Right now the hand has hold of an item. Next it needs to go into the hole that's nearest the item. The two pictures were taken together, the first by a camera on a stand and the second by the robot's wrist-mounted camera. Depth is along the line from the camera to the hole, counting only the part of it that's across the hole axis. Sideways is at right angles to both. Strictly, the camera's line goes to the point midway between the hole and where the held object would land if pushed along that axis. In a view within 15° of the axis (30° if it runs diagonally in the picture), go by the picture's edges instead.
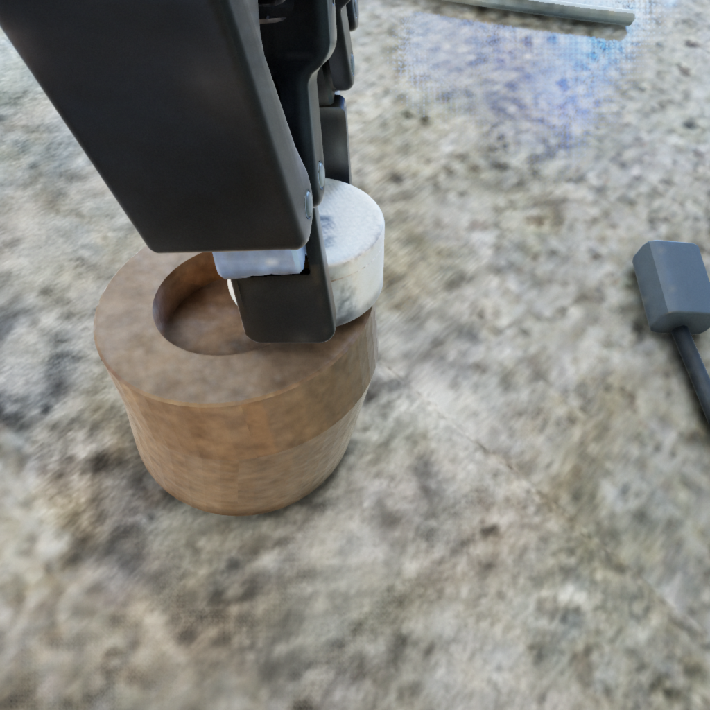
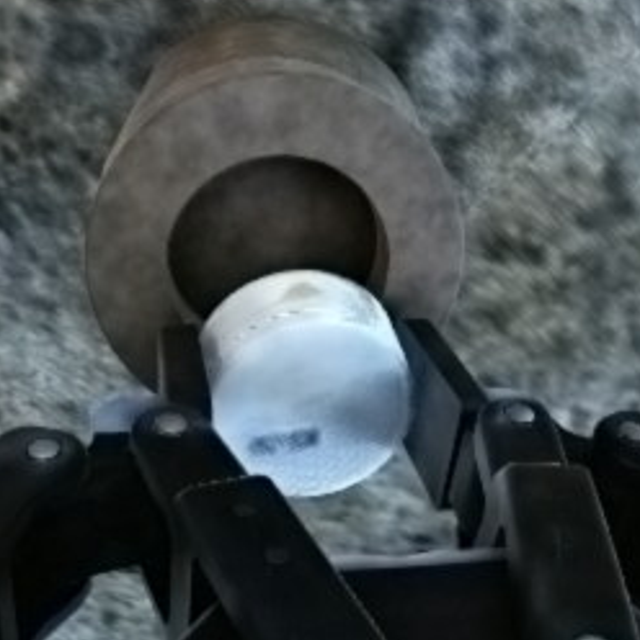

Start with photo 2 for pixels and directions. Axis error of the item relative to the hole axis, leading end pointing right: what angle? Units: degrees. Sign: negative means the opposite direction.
0
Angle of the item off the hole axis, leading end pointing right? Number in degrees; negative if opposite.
0
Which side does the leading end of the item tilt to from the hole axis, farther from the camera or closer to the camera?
closer
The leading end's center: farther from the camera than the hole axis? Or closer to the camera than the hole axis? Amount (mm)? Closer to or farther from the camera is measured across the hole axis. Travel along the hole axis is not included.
farther, 19.5 mm
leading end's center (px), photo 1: (305, 277)
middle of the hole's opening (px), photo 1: (233, 294)
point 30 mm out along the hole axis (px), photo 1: (208, 201)
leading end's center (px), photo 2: (295, 361)
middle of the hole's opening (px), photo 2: (279, 265)
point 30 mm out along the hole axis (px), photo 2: (300, 330)
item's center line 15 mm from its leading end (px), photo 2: (308, 404)
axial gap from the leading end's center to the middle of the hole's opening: 2.6 mm
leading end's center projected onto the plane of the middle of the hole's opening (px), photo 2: (293, 355)
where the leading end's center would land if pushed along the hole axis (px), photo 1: (307, 285)
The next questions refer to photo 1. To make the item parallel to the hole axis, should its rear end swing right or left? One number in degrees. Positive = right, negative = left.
-6
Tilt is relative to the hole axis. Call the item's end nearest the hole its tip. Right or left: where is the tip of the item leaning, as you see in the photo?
left
